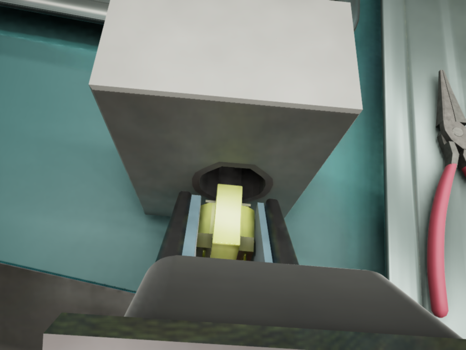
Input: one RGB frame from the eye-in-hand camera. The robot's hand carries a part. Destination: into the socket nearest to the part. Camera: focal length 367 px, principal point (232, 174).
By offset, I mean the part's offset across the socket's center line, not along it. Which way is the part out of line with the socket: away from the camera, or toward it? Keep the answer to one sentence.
It is out of line away from the camera.

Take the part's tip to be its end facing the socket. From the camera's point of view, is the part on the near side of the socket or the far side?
The far side.

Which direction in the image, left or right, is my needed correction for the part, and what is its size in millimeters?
Right, 1.4 mm

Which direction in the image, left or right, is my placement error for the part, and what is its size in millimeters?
Left, 1.4 mm

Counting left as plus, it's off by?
1.4 mm

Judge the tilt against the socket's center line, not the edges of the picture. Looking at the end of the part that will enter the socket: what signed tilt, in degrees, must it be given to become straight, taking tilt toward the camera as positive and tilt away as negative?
11°

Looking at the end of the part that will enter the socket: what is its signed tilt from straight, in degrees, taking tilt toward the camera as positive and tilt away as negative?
-11°
